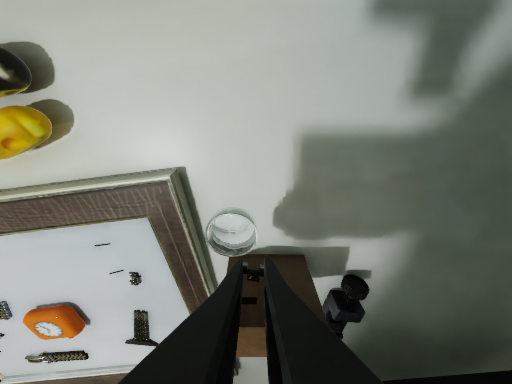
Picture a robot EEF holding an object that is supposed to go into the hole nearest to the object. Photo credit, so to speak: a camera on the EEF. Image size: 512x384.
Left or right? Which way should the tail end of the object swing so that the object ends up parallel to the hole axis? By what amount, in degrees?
0 deg

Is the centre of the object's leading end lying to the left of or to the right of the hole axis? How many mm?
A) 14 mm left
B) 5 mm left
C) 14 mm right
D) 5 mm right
D

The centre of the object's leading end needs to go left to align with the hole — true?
Yes

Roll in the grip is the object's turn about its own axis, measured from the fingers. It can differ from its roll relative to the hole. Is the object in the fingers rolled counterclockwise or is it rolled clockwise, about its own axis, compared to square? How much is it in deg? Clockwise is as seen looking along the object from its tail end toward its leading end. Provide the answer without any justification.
Clockwise, 9 deg

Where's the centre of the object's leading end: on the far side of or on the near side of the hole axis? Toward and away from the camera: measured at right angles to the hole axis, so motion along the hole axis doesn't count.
Near side

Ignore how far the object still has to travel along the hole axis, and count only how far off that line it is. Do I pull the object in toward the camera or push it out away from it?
Push it out away from the camera, 2 mm.

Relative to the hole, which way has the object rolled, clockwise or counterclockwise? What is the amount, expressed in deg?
Clockwise, 10 deg
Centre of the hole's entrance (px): [245, 300]
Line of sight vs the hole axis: 36 deg
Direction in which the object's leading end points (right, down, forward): [-0.01, 0.92, 0.40]
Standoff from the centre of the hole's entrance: 20 mm
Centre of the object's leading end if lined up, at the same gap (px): [245, 278]
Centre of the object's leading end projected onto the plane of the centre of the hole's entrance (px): [252, 303]
